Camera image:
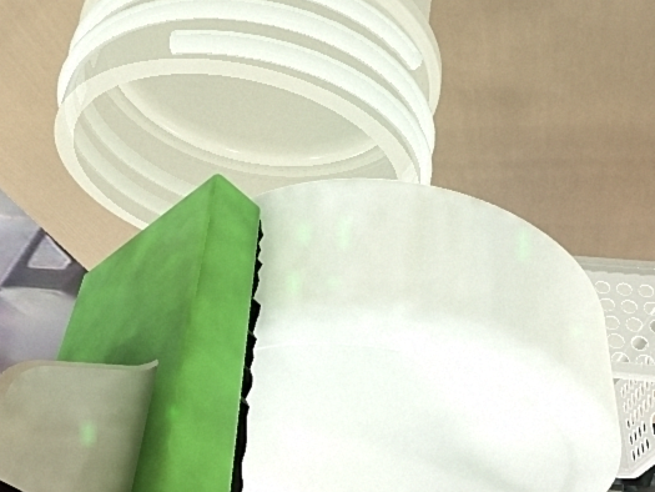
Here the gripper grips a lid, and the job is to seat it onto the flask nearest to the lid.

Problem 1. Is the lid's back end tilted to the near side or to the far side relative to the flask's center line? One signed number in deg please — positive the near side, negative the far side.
15
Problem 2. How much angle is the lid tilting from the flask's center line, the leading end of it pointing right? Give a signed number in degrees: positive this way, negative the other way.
1
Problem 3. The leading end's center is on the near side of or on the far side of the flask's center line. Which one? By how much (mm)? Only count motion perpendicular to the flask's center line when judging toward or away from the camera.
11.0 mm to the far side
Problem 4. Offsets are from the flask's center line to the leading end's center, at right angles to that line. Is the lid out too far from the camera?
Yes
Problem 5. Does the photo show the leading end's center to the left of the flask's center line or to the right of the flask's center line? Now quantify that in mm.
20.4 mm right
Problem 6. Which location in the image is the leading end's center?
(373, 330)
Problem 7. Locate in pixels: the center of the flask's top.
(234, 180)
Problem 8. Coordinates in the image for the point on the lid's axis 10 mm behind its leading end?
(366, 397)
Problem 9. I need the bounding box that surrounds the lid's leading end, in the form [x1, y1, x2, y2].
[167, 172, 602, 436]
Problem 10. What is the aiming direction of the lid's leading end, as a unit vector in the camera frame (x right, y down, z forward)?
[0.18, -0.75, 0.64]
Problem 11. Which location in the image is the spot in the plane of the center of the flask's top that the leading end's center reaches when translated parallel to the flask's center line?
(383, 245)
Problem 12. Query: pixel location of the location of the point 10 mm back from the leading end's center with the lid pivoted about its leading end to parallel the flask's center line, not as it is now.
(364, 405)
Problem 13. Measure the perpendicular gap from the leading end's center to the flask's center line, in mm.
23.2
